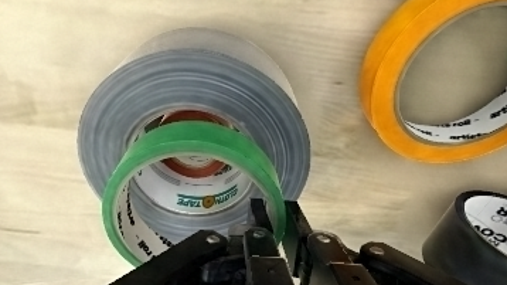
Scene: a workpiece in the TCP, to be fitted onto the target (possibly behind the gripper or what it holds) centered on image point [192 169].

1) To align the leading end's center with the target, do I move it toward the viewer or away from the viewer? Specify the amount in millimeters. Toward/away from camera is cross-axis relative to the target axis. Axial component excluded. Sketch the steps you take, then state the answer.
Leading end at (197, 195), target at (192, 169)
Gap along the axis ≈ 19.4 mm
Pushed straight on, it lands at (200, 175)
Its miss has a component of 4.4 px away from the viewer
Scale that way ≈ 1.33 px/mm
Offset = 4.4 / 1.33 = 3.3 mm
=> toward, 3.3 mm
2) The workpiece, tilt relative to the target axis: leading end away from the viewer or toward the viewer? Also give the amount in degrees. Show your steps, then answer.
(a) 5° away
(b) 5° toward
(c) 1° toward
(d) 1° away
Leading end at (197, 195)
20 mm back along its center line: (193, 218)
If it were straight, that would be at (192, 220)
The difference has a component of 2.7 px toward the viewer
At about 1.42 px/mm, that's 2.7 / 1.42 = 1.9 mm
Its back end leans asin(1.9 / 20) = 5° that way, so its leading end points away from the viewer
=> a
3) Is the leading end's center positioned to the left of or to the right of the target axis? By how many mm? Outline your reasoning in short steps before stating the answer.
Leading end at (197, 195), target at (192, 169)
Gap along the axis ≈ 19.4 mm
Pushed straight on, it lands at (200, 175)
Its miss has a component of 9.7 px to the right
Scale that way ≈ 1.65 px/mm
Offset = 9.7 / 1.65 = 5.9 mm
=> right, 5.9 mm
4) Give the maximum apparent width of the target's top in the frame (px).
236 px
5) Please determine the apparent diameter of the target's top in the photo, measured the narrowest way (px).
195 px
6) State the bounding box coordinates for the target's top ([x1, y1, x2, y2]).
[76, 50, 311, 247]
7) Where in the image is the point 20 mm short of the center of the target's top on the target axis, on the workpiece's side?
(187, 189)
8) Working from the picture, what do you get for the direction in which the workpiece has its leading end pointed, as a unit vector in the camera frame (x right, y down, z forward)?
[0.04, -0.50, 0.87]
